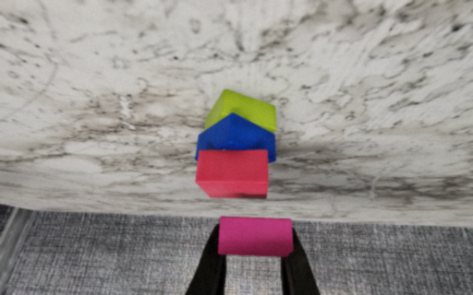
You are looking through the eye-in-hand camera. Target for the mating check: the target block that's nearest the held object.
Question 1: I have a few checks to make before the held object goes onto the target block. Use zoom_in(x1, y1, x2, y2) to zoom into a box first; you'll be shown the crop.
zoom_in(180, 105, 370, 295)
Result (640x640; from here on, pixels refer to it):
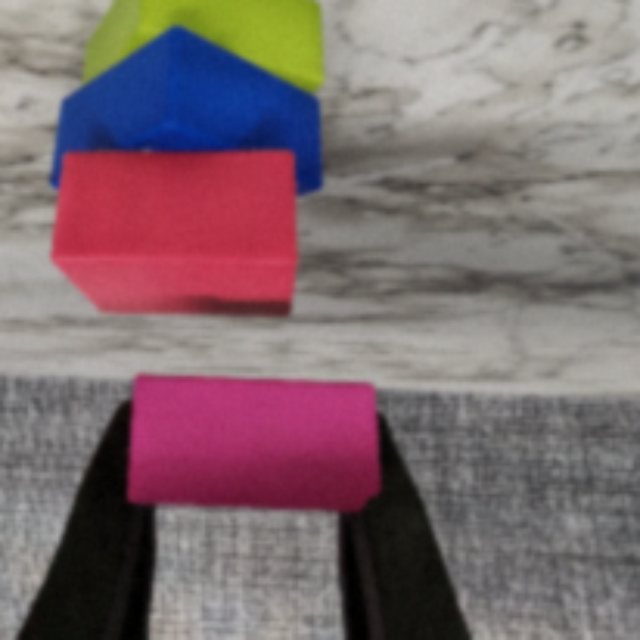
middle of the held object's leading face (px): (246, 385)
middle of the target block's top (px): (183, 293)
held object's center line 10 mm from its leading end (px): (246, 461)
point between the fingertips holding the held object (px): (248, 422)
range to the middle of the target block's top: 10.1 cm
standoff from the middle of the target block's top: 10.7 mm
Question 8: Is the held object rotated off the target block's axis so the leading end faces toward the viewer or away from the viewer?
toward
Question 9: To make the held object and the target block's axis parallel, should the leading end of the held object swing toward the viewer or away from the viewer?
away
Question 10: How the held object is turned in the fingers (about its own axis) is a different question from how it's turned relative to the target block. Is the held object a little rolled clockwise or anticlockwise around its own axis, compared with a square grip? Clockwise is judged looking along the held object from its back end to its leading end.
clockwise
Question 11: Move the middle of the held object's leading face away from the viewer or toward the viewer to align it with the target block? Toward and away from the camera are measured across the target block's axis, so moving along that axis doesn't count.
toward
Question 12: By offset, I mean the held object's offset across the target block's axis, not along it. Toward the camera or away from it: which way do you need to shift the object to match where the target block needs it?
Toward
